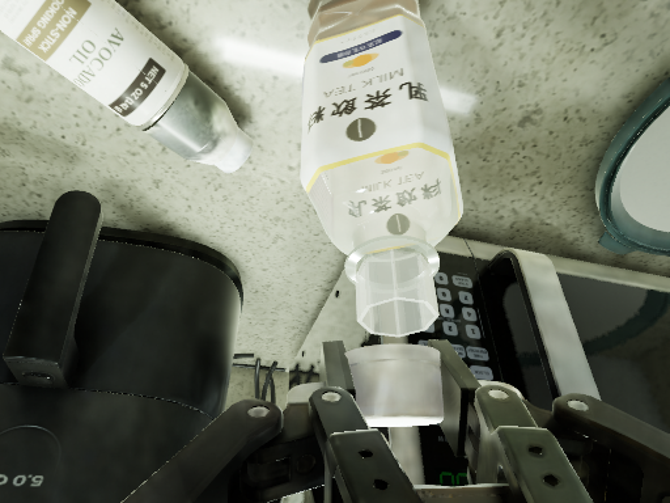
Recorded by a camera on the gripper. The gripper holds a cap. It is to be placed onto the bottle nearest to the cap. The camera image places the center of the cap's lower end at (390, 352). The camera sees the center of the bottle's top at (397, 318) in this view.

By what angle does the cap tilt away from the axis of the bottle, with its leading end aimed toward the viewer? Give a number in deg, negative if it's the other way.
15.2
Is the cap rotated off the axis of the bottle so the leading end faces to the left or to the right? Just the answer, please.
Right
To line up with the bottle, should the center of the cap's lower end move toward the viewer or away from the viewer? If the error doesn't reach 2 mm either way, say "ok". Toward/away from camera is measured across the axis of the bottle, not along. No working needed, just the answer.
Toward
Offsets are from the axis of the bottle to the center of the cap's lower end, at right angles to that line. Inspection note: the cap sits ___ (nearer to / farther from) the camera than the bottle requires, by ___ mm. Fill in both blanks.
Farther from, 7.9 mm
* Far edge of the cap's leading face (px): (392, 360)
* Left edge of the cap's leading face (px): (342, 354)
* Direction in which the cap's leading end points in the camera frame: [-0.01, -0.93, 0.38]
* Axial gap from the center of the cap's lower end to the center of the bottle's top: 8.2 mm
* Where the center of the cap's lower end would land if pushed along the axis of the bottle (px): (388, 330)
